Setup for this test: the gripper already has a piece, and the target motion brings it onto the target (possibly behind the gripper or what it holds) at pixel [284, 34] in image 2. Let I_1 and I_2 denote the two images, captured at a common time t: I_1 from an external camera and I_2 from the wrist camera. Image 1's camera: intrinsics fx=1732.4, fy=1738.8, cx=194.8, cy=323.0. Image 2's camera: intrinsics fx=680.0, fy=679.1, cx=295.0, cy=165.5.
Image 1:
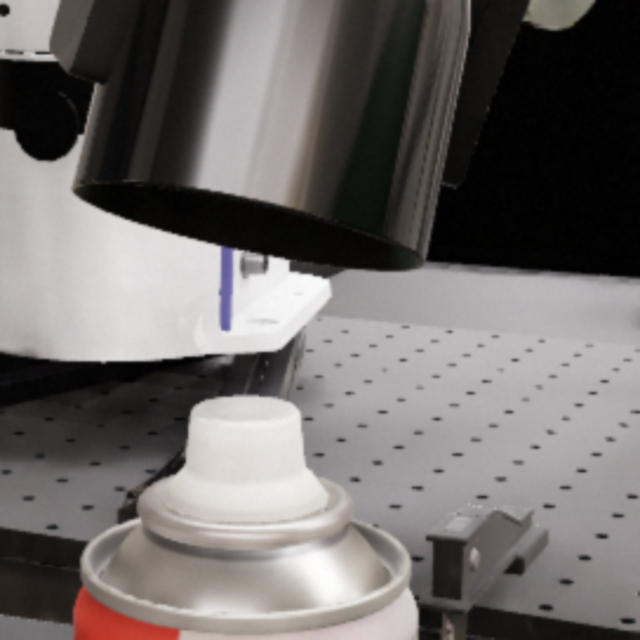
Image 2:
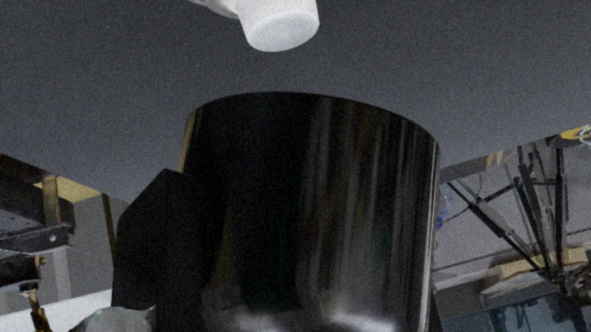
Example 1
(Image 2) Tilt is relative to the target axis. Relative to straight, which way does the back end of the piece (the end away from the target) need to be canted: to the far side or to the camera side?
Far side

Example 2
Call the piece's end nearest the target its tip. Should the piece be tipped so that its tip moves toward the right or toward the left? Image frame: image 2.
Its tip should move toward the left.
